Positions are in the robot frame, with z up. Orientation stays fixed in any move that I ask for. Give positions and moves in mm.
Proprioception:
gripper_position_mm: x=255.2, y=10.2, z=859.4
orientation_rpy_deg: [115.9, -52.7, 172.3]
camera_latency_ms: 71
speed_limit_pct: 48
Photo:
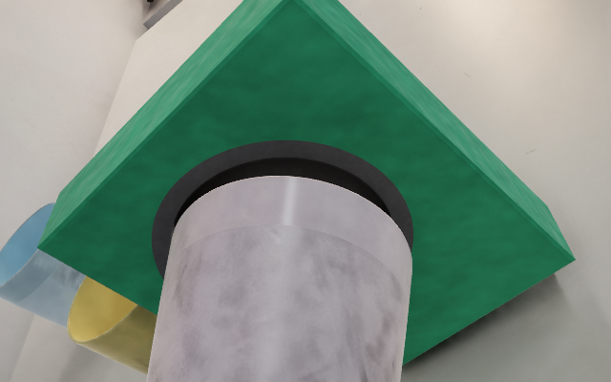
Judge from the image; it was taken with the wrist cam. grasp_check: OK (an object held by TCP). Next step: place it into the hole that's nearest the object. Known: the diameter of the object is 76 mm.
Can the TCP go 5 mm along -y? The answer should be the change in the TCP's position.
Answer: x=0.0, y=-5.0, z=0.0
